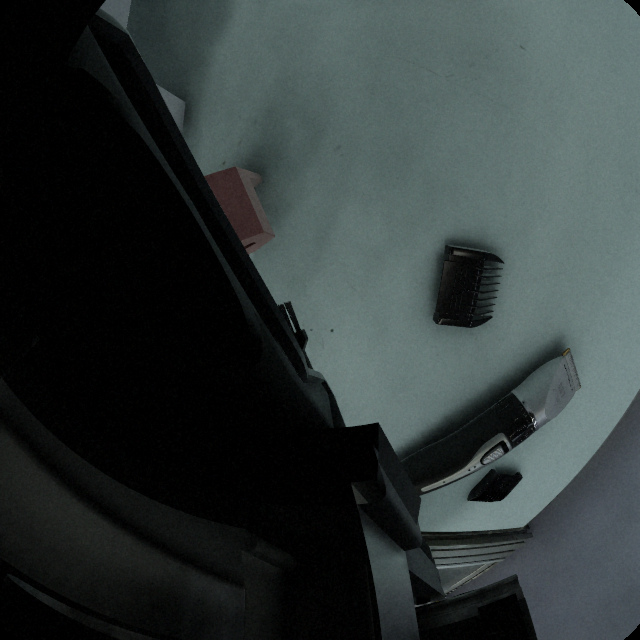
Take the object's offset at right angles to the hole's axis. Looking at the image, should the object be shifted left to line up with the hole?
Yes
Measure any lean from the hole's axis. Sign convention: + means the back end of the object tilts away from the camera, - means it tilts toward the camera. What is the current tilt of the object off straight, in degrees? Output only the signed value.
-5
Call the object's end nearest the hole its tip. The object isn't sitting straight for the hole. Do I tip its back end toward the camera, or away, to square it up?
Away
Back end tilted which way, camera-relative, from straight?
Toward the camera.
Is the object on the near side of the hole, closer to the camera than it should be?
Yes
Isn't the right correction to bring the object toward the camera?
No
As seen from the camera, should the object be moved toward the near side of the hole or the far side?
far
